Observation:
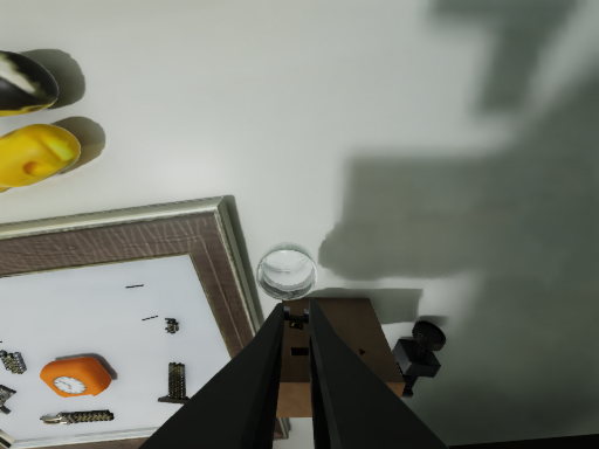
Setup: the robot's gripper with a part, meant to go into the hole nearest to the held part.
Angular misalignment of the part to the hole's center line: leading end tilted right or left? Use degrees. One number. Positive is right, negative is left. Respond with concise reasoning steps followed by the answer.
Leading end at [296, 328]
10 mm back along its center line: [296, 312]
If it were straight, that would be at [296, 313]
The difference has a component of 0.1 px left
At about 2.07 px/mm, that's 0.1 / 2.07 = 0.0 mm
Its rear end leans asin(0.0 / 10) = 0° that way
=> 0
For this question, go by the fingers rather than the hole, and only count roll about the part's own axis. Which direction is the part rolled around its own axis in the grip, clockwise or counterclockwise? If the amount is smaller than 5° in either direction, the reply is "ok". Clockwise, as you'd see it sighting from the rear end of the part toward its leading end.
clockwise
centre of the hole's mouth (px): [304, 351]
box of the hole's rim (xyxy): [290, 347, 319, 355]
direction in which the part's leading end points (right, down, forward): [-0.01, 0.92, 0.40]
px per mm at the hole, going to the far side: 1.7
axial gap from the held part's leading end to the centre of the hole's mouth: 19.6 mm
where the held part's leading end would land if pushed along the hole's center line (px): [295, 354]
